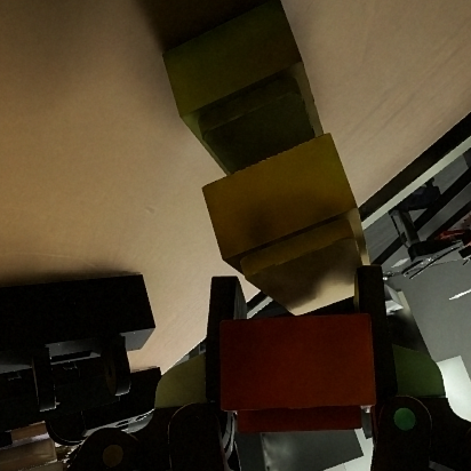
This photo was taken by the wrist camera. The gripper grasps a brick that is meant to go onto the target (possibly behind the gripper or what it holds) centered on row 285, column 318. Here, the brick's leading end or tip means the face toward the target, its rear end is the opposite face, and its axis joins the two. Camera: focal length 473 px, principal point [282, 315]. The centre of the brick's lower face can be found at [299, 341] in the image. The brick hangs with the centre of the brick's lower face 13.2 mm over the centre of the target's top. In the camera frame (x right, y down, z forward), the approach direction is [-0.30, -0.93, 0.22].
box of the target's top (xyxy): [240, 234, 371, 317]
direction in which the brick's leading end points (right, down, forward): [-0.03, -0.97, 0.22]
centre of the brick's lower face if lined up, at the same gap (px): [333, 329]
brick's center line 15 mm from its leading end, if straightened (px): [315, 393]
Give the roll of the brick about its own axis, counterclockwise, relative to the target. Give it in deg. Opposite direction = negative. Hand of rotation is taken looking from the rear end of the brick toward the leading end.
-11
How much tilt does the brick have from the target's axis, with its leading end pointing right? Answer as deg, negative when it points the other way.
15
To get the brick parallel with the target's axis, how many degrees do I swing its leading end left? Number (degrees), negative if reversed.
15
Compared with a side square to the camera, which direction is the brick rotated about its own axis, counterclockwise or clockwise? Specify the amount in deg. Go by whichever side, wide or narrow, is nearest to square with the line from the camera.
counterclockwise, 1°
